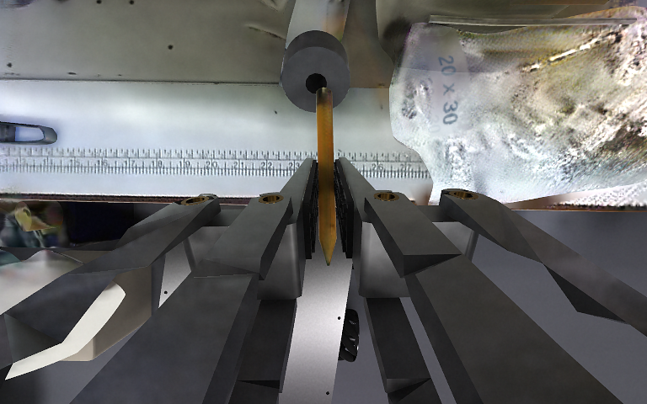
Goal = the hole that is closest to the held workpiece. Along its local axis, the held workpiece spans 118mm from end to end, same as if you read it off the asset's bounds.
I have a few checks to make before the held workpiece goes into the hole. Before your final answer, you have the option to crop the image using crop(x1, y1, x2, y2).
crop(280, 50, 380, 150)
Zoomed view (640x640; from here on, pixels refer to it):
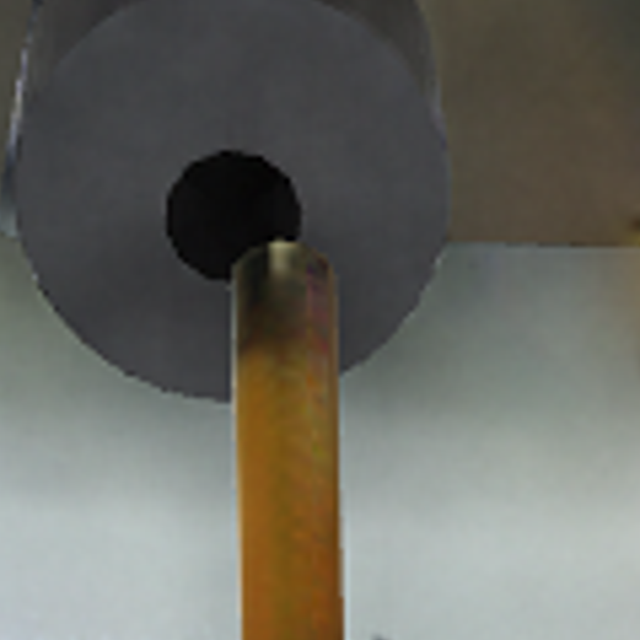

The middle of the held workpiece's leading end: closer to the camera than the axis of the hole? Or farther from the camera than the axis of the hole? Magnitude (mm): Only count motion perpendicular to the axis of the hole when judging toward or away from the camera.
farther, 0.6 mm

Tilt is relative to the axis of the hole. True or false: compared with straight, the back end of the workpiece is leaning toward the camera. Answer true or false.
false

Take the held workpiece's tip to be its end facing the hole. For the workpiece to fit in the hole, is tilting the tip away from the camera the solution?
Yes

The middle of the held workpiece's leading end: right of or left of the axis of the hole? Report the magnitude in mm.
right, 5.4 mm

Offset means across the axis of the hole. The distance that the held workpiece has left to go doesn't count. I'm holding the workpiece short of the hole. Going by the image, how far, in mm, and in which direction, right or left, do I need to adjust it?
5.4 mm, left
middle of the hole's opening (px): [233, 220]
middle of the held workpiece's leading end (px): [282, 271]
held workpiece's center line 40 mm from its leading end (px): [291, 597]
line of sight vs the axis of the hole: 32°
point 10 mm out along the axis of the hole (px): [234, 275]
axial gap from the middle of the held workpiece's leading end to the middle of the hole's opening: 8.7 mm
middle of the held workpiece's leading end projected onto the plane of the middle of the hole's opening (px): [280, 223]
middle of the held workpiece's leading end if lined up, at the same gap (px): [234, 267]
